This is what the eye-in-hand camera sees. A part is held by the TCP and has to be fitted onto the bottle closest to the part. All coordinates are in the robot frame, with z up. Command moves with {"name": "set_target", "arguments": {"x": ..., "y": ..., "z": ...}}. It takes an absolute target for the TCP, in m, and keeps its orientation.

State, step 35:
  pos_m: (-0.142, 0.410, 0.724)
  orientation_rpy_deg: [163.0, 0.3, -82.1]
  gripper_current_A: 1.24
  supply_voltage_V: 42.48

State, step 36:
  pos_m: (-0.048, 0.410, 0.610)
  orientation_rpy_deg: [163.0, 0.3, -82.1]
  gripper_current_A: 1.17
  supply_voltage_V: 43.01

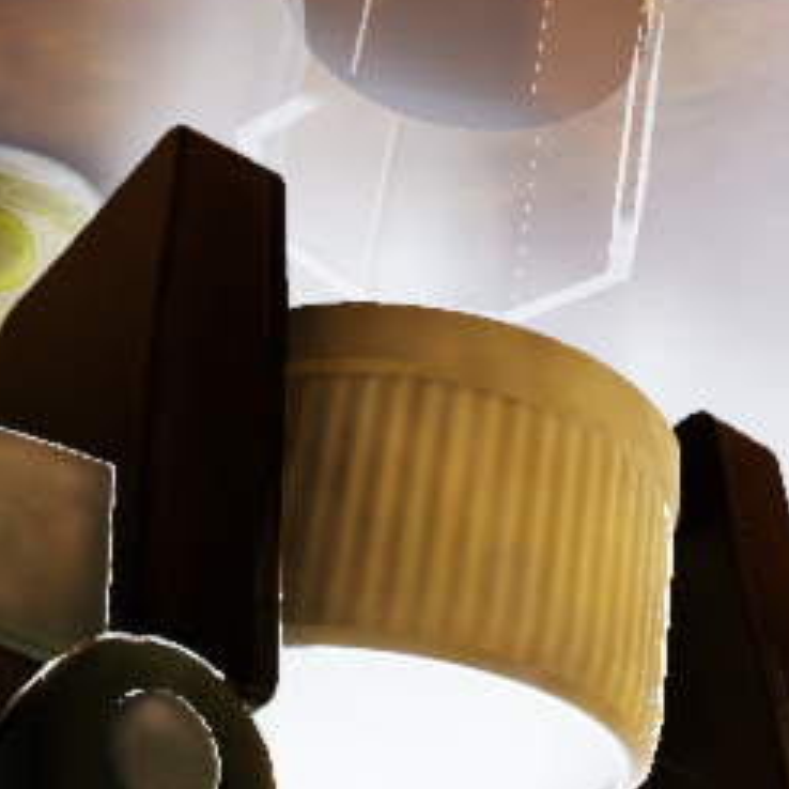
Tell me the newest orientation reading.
[163.0, 0.3, -82.1]

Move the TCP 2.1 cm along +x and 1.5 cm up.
{"name": "set_target", "arguments": {"x": -0.027, "y": 0.410, "z": 0.625}}
